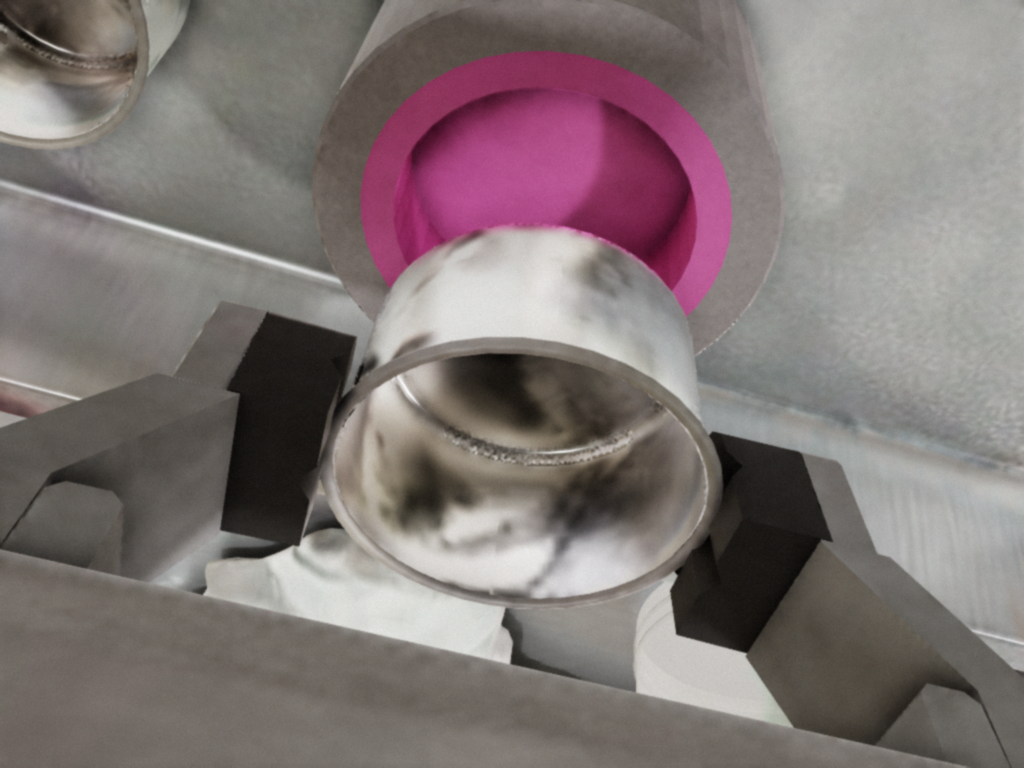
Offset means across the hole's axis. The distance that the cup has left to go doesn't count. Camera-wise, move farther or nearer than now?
Nearer

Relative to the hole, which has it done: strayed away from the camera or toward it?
away

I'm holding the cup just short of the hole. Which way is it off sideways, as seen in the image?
Right.

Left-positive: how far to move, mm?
1 mm
